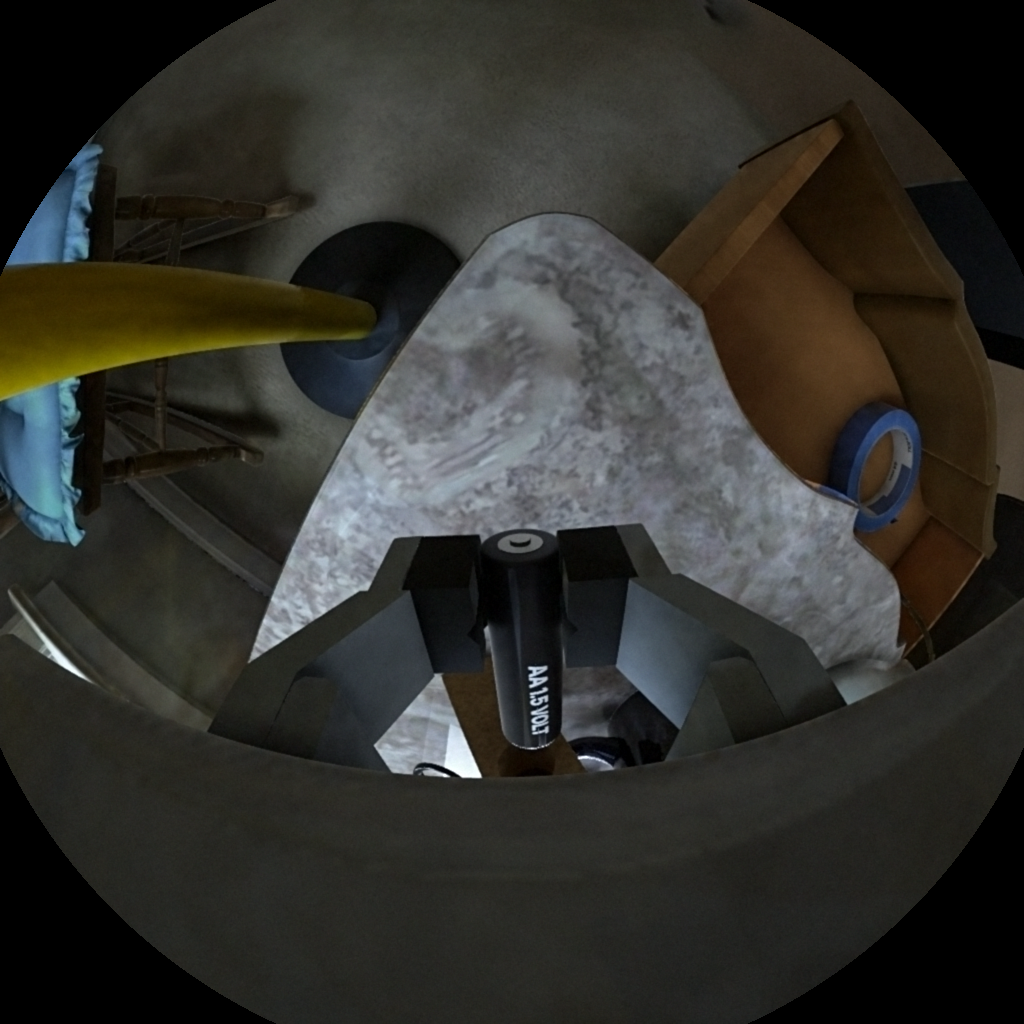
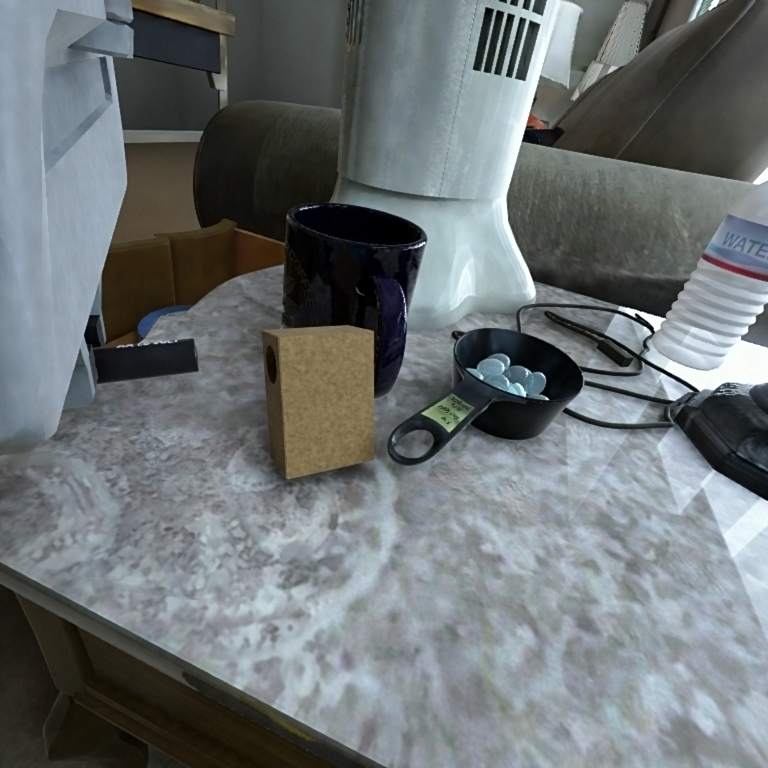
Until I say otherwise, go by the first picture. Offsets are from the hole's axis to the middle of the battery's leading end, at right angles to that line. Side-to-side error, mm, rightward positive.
4.0 mm

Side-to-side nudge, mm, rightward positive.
-4.0 mm

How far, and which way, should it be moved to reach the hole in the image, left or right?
4.0 mm left

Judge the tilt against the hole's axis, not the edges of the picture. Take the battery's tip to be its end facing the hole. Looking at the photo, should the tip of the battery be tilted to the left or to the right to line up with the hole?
To the right.

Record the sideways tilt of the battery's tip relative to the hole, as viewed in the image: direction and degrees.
Left, 5.6°

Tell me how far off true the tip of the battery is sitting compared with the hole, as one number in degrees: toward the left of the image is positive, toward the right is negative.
5.6°

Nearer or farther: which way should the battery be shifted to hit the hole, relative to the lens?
Farther

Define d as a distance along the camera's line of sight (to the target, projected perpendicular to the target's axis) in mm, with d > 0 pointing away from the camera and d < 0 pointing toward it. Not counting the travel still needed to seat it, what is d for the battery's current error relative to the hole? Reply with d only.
-5.7

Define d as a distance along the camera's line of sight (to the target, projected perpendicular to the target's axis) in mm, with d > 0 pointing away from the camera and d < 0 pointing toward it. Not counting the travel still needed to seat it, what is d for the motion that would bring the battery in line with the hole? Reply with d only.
5.7

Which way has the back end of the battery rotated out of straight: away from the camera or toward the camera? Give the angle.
Away from the camera, 4.4°

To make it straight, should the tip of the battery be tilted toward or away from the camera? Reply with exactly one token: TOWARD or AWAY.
AWAY

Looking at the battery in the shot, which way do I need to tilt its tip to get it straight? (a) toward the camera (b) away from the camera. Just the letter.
b
